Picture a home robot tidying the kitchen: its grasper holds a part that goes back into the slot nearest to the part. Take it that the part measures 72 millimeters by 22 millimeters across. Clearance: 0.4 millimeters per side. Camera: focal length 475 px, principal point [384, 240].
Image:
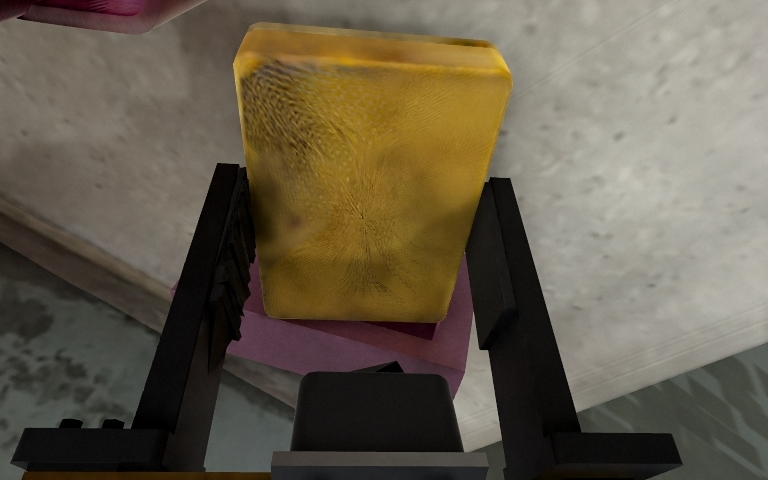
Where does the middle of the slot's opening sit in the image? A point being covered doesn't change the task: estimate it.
[356, 297]
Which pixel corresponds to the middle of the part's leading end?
[356, 300]
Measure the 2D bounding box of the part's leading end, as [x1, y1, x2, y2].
[267, 278, 442, 324]
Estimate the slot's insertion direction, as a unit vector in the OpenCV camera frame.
[-0.11, 0.72, 0.68]
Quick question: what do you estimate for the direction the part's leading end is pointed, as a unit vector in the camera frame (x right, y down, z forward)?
[-0.09, 0.73, 0.68]
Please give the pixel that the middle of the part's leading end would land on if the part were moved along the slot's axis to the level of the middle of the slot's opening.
[356, 302]
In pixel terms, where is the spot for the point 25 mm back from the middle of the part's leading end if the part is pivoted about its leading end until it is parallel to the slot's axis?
[360, 259]
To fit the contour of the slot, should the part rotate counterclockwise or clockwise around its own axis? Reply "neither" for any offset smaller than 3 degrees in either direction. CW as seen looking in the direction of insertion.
Clockwise
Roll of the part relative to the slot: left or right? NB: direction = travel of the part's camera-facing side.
Right
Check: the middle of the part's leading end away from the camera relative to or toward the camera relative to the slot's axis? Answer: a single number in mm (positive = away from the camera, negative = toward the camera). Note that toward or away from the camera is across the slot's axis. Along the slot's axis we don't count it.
-3.0
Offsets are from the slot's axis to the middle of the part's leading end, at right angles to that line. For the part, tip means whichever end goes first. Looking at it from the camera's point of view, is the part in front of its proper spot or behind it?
front
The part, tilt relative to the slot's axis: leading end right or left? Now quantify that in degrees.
1 degree right
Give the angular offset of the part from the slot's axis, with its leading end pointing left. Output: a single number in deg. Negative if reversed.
-1
